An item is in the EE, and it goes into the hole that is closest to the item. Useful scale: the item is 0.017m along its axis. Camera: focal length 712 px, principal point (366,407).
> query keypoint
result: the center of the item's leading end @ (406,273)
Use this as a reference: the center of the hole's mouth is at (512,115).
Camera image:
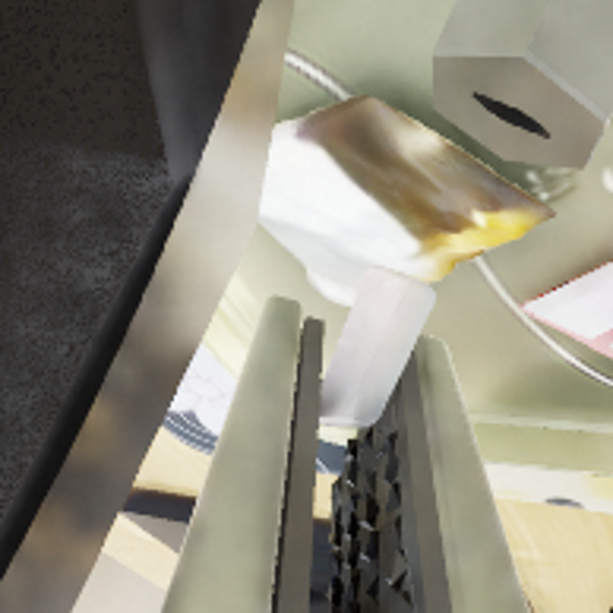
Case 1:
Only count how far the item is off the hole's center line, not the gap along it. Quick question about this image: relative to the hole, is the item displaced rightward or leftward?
It's displaced leftward.
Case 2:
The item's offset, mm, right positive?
-2 mm
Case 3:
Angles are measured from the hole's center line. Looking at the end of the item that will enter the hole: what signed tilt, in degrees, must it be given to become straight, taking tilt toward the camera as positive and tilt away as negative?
-14°
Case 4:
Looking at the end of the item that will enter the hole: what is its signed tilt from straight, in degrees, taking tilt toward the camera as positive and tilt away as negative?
14°
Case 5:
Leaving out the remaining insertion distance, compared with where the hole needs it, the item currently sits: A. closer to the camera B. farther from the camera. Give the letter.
B
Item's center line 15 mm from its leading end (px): (343,415)
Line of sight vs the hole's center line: 63°
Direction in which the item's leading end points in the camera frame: [0.41, -0.89, -0.20]
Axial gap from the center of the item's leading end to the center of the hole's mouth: 17 mm
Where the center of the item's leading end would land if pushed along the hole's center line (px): (480,119)
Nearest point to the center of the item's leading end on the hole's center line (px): (434,278)
